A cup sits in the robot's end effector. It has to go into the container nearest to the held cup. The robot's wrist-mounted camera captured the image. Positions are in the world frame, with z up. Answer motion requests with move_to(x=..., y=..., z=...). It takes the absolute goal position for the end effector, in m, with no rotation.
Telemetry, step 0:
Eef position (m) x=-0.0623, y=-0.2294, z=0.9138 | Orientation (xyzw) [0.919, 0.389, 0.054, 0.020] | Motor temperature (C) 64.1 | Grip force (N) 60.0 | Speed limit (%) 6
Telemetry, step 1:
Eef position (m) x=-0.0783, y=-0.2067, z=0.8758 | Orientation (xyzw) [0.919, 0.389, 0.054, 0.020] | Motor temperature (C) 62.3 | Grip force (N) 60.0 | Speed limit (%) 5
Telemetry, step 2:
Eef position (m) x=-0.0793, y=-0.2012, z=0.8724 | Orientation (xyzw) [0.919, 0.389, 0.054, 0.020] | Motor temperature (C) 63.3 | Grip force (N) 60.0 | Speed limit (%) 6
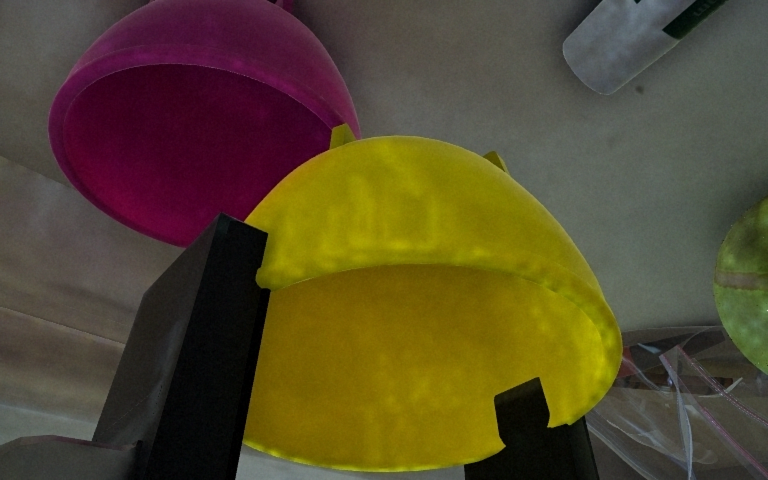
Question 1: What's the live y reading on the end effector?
-0.2012
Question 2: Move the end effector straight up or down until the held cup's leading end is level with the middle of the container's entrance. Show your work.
Now at x=-0.0793, y=-0.2012, z=0.8724
Move by x=0.0000, y=0.0000, z=-0.0119
x: -0.0793 + 0.0000 = -0.0793
y: -0.2012 + 0.0000 = -0.2012
z: 0.8724 - 0.0119 = 0.8605
Answer: move_to(x=-0.0793, y=-0.2012, z=0.8605)
